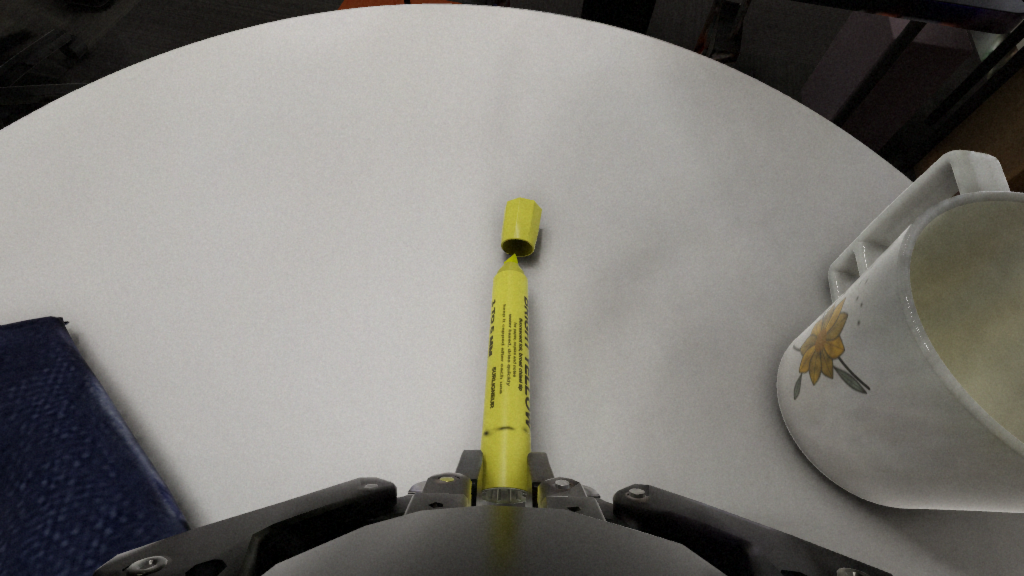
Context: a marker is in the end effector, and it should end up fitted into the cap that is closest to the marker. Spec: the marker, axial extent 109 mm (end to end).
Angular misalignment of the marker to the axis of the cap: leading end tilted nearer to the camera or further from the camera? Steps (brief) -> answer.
If it were straight, the marker would be seen about 58° from end-on
It's seen about 47° from end-on
Its rear end leans 58 - 47 = 11° nearer to the camera, so its leading end points further from the camera
Answer: Further
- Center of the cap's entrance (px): (517, 247)
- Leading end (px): (512, 255)
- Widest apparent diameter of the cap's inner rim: 30 px
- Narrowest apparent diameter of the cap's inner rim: 17 px
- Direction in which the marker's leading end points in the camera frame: [0.02, -0.77, 0.64]
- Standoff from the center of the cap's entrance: 4.5 mm
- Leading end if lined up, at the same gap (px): (516, 255)
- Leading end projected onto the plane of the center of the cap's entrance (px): (513, 247)
